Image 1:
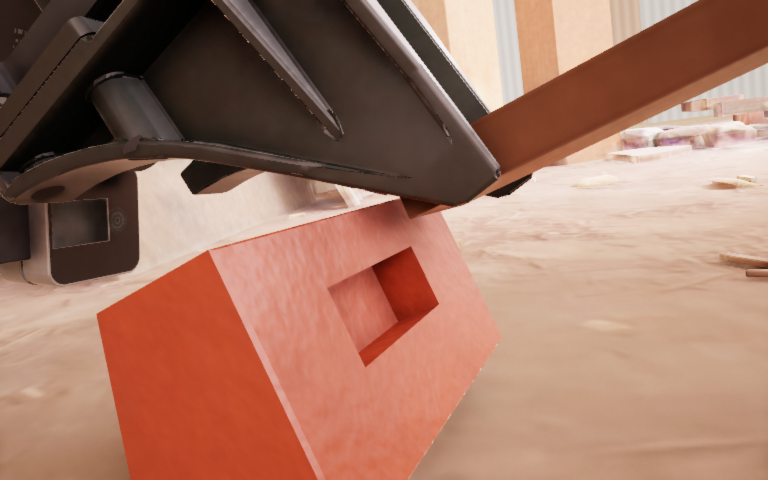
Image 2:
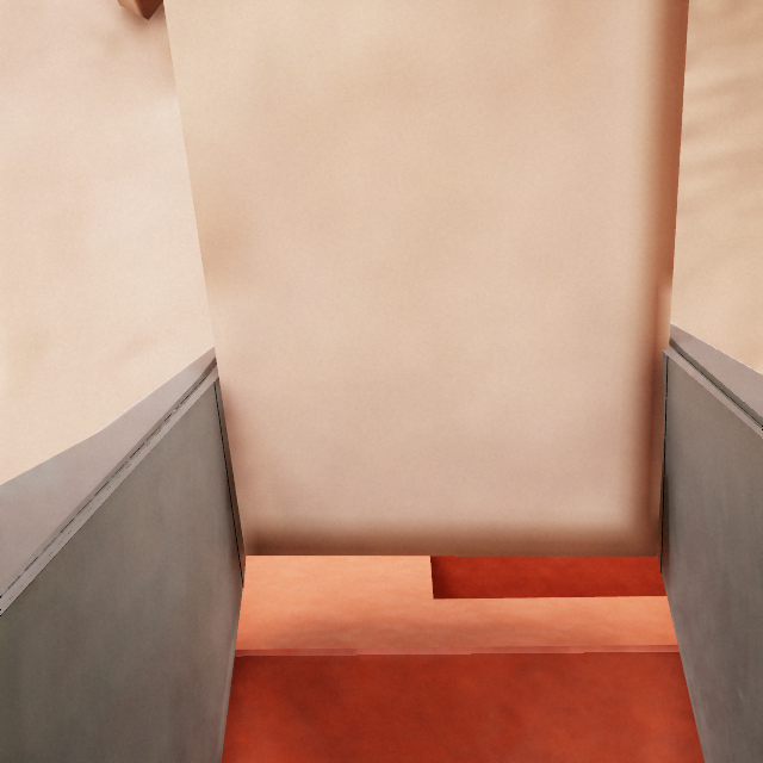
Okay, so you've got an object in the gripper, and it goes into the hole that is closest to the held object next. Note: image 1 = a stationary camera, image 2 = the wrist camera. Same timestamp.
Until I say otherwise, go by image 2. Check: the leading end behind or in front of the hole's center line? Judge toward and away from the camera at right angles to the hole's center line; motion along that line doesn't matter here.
In front

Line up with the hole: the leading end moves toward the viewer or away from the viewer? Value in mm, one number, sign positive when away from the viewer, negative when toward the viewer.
23.3

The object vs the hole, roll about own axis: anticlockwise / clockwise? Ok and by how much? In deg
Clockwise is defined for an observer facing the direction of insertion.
2° clockwise

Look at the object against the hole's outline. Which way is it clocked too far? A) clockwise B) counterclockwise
A

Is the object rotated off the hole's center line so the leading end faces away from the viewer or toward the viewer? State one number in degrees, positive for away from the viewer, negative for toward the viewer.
-1

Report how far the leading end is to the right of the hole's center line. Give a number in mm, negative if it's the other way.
-19.9

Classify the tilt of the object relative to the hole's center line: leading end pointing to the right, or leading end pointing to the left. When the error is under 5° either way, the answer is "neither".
neither
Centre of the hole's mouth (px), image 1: (391, 297)
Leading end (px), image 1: (427, 190)
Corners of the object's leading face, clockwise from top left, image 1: (386, 168), (441, 167), (459, 206), (409, 219)
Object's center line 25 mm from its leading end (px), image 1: (515, 146)
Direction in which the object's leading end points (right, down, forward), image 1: [-0.83, 0.39, 0.39]
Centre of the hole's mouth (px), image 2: (610, 571)
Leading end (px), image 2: (447, 541)
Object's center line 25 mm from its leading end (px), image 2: (438, 319)
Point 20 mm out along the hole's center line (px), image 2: (611, 429)
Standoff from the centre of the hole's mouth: 11.7 mm
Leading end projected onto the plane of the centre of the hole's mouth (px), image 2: (448, 639)
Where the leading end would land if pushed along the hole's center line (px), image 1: (390, 209)

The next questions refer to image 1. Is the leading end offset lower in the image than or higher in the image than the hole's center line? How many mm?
19.9 mm higher

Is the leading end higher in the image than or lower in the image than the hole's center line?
Higher
